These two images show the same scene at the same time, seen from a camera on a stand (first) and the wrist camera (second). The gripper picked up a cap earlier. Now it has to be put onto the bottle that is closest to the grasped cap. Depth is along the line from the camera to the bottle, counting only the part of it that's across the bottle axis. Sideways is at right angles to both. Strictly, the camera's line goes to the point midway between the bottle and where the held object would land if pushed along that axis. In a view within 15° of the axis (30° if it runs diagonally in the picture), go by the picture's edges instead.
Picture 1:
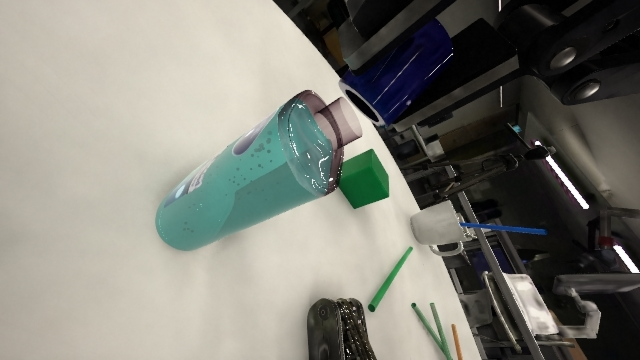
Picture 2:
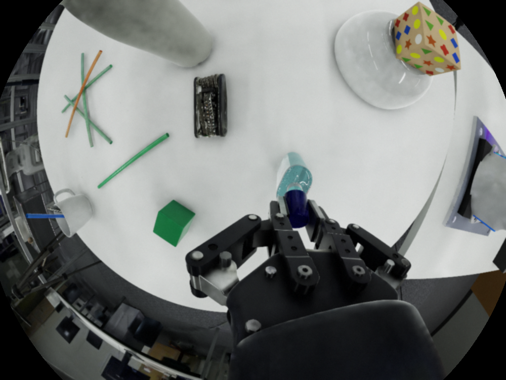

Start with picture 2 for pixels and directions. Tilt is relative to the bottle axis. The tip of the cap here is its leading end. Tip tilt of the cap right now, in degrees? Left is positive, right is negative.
-7°

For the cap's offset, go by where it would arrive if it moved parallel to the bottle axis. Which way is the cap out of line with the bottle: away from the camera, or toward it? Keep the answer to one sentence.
It is out of line away from the camera.

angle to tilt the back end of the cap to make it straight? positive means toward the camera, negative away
+27°

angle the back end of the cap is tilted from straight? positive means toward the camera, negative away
-27°

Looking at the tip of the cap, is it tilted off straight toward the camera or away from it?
Toward
